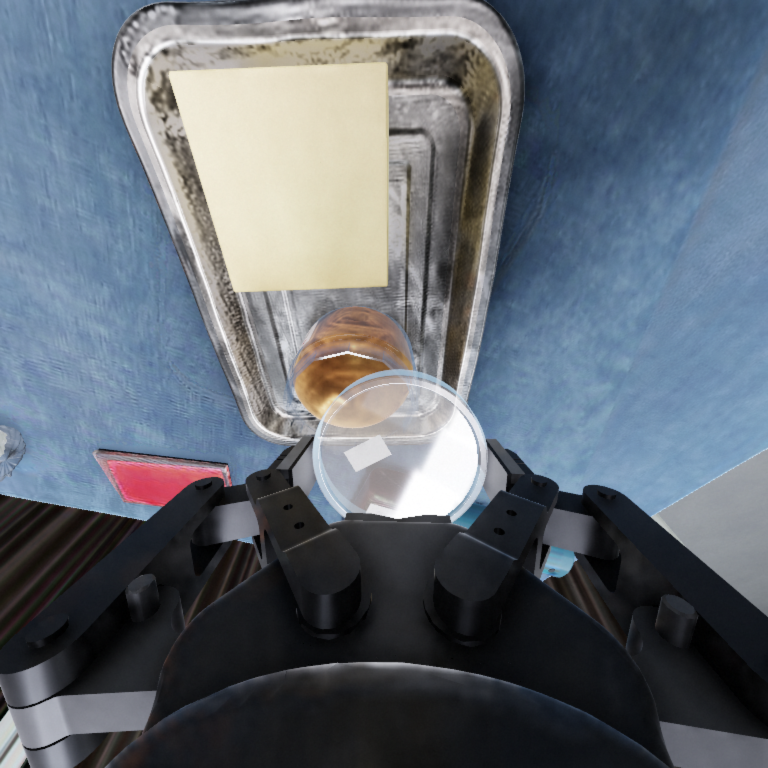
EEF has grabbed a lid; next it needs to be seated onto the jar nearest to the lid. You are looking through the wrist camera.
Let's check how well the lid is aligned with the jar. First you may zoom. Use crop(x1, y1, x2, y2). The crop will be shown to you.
crop(190, 240, 520, 570)
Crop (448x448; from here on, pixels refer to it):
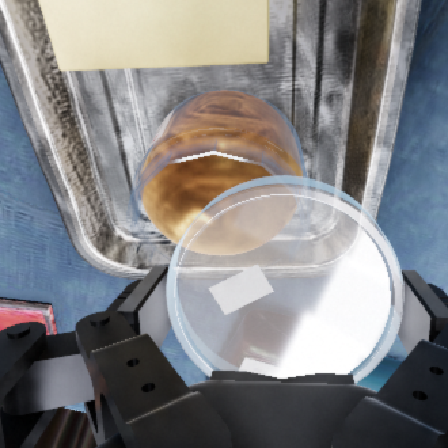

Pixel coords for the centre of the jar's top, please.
(218, 230)

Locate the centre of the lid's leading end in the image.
(283, 283)

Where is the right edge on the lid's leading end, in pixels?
(393, 290)

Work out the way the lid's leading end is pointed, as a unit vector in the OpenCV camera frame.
[0.06, -0.21, 0.97]

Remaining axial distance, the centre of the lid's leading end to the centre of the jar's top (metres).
0.0267 m

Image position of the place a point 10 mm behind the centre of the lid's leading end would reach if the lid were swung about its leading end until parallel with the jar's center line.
(284, 303)

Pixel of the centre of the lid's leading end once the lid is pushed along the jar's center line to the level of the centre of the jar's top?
(280, 238)

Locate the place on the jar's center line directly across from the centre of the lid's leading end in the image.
(212, 274)

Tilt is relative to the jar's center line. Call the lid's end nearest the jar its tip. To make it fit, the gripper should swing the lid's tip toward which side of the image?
Left

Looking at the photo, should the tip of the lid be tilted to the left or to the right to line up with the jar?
To the left.

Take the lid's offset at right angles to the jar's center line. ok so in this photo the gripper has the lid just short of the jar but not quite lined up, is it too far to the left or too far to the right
too far to the right

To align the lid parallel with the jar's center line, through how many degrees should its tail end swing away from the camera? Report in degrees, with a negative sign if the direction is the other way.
21

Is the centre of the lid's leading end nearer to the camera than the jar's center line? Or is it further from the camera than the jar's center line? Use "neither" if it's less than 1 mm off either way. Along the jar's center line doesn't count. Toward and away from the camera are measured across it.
further
